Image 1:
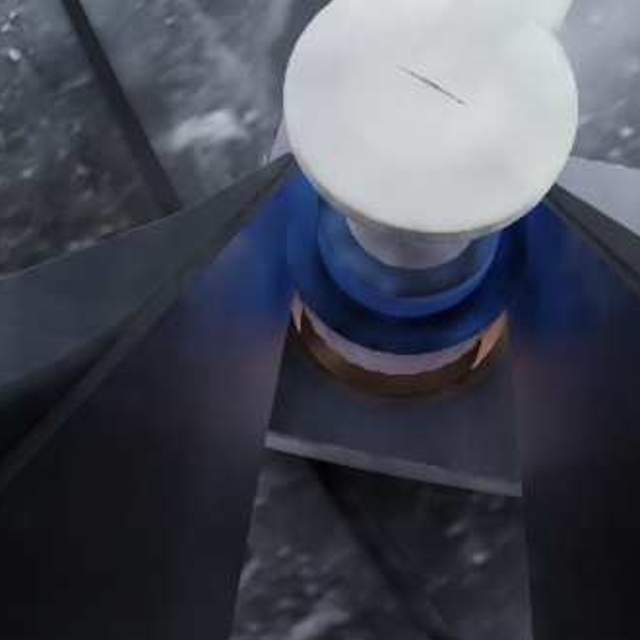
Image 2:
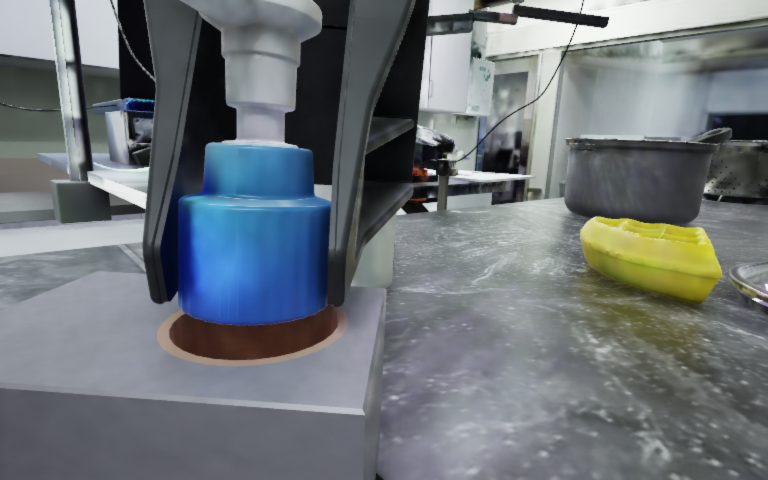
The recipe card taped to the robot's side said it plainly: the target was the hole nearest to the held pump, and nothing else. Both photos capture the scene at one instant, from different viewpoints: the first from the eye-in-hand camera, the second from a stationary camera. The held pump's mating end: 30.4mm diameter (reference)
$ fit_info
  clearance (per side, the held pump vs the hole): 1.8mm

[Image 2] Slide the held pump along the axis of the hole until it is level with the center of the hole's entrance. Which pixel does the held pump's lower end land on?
(259, 321)
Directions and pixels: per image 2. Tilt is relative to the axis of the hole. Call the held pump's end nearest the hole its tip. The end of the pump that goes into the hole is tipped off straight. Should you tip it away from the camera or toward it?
away
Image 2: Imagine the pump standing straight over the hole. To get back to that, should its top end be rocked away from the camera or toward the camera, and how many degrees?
Toward the camera, 3 degrees.
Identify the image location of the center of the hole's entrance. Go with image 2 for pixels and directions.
(258, 321)
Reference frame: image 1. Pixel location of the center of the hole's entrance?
(400, 285)
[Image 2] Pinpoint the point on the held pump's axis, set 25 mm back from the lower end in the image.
(259, 180)
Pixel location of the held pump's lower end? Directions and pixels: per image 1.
(401, 274)
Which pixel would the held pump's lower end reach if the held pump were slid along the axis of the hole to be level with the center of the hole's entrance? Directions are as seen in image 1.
(399, 283)
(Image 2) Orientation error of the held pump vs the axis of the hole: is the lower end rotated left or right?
left
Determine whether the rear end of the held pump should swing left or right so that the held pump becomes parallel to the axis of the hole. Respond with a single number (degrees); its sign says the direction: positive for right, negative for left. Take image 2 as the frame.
-2
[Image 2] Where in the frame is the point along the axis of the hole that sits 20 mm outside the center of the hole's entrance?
(256, 228)
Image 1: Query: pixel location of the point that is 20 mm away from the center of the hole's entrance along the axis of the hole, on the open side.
(410, 241)
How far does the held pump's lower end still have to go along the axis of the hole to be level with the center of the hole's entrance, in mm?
4.7 mm
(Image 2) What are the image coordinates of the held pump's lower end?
(258, 300)
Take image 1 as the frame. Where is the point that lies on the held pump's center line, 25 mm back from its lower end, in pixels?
(411, 220)
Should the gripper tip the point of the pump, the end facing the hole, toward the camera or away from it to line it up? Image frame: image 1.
Toward the camera
